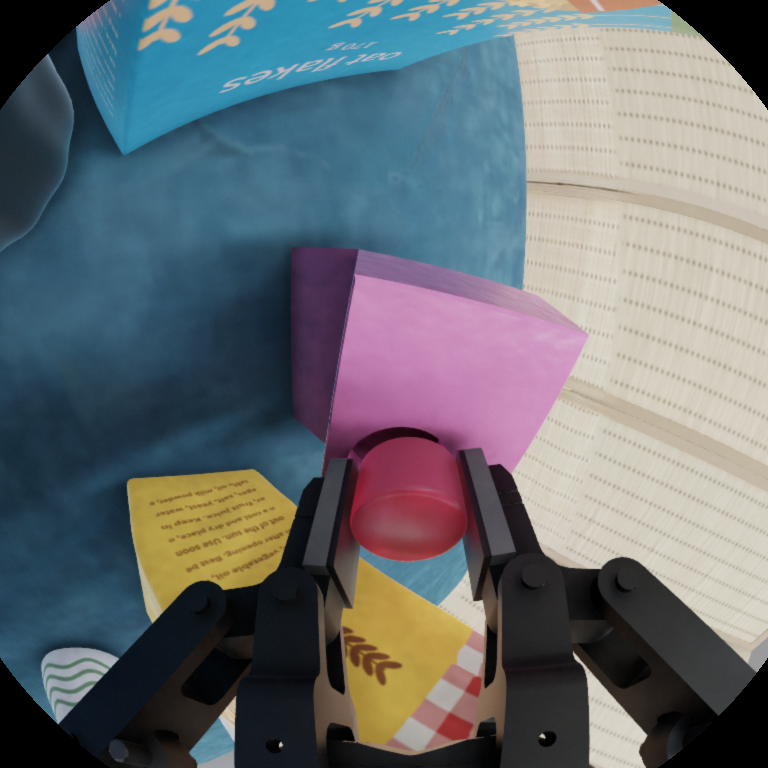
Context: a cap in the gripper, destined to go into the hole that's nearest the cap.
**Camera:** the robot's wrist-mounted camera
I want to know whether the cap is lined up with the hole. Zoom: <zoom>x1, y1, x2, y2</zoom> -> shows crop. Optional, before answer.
<zoom>310, 340, 520, 550</zoom>
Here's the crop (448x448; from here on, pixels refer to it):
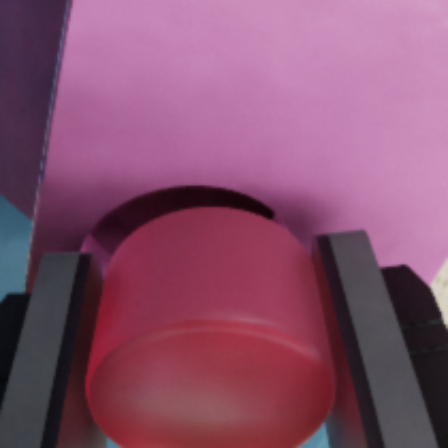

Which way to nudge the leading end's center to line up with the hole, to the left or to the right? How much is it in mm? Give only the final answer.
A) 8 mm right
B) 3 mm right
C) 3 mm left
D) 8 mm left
C

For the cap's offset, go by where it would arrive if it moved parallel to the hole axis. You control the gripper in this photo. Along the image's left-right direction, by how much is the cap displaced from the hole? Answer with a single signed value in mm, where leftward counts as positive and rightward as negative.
-3 mm

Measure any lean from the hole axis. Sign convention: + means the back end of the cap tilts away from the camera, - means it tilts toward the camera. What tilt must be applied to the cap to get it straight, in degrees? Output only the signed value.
+9

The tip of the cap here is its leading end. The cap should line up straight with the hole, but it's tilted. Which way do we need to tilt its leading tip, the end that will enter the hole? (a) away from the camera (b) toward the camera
b

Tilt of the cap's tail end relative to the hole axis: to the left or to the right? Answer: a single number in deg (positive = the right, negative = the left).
-5
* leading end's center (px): (210, 294)
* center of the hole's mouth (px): (186, 266)
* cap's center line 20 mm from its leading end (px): (210, 404)
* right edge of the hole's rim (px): (293, 252)
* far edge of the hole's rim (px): (195, 330)
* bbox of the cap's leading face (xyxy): [104, 206, 316, 366]
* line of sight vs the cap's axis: 41°
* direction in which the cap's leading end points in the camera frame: [0.06, -0.41, 0.91]
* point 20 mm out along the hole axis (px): (198, 382)
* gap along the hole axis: 6 mm
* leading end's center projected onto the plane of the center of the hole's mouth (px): (206, 265)
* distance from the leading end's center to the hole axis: 3 mm
